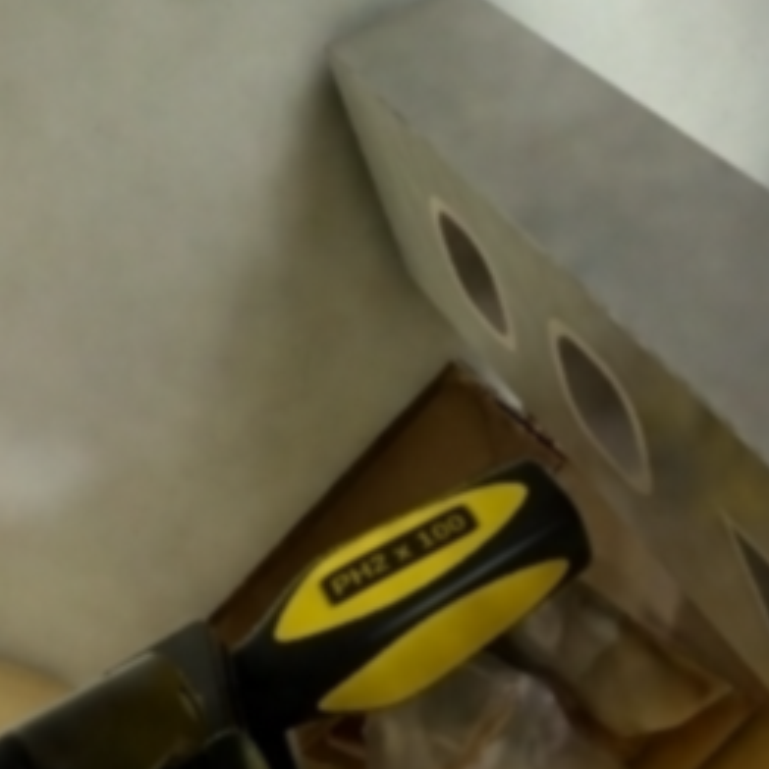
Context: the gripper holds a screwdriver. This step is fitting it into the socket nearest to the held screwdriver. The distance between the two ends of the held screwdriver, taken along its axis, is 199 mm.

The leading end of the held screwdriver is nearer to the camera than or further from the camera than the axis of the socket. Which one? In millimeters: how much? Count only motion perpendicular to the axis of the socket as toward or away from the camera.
8.3 mm further
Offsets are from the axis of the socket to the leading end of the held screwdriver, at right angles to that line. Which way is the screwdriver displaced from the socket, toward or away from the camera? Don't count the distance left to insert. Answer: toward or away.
away
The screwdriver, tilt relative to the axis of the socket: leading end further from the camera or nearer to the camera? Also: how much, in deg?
1 deg nearer
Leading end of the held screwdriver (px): [569, 505]
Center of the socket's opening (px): [599, 407]
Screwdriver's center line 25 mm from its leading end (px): [457, 572]
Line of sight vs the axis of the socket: 74 deg
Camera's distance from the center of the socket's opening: 19.5 cm
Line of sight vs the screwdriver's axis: 79 deg
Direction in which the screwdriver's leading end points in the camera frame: [0.85, -0.50, 0.16]
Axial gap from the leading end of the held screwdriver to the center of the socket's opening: 12.4 mm
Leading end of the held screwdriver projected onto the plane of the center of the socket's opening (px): [623, 473]
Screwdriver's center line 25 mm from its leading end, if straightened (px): [457, 571]
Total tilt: 1 deg
